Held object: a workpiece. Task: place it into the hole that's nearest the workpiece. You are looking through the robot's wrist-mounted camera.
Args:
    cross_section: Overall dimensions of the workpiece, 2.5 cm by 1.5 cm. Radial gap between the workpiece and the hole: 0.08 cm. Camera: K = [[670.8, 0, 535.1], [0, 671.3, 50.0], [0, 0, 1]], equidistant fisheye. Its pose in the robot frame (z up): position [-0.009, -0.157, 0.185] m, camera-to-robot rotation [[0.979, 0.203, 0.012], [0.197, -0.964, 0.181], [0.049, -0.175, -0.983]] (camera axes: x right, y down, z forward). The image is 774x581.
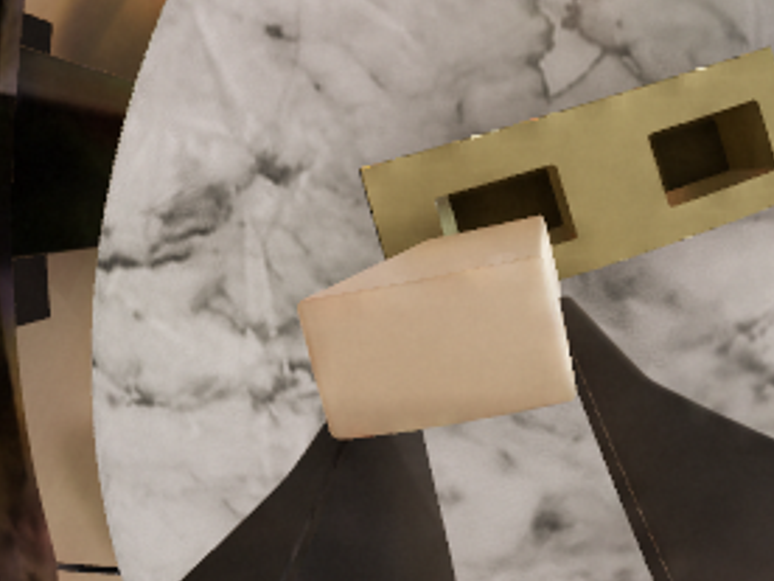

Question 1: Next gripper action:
Swing the workpiece's rear end 3 degrees right, pivoting on its leading end. Turn it 3 degrees counterclockwise, as seen from its rear end. Shift the workpiece 3.0 mm right and 9.0 mm up in the image. Then slide it straight in.

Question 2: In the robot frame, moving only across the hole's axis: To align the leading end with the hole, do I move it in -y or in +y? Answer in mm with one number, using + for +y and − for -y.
+9.4

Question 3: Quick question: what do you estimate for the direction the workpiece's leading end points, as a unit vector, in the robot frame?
[0.06, -0.01, -1.00]

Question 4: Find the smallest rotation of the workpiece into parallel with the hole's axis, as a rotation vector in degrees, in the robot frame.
[0, 4, 0]

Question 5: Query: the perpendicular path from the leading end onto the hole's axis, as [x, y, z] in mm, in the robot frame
[1.2, 9.4, 0.0]

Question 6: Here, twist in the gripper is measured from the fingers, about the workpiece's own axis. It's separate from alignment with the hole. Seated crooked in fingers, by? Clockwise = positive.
+6°

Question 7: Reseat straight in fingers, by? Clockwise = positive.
-6°
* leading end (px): x=491, y=263
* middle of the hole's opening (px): x=506, y=219
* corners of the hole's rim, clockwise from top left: x=433, y=198, x=555, y=162, x=578, y=238, x=456, y=274
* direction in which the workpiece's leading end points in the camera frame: [0.01, 0.19, 0.98]
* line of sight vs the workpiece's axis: 8 degrees
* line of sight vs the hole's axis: 4 degrees

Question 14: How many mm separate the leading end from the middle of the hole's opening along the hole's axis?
Hard to tell from nearly end-on: about 0 to 16 mm. A look from the side would help.
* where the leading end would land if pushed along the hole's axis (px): x=491, y=261
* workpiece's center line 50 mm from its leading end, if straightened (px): x=485, y=315
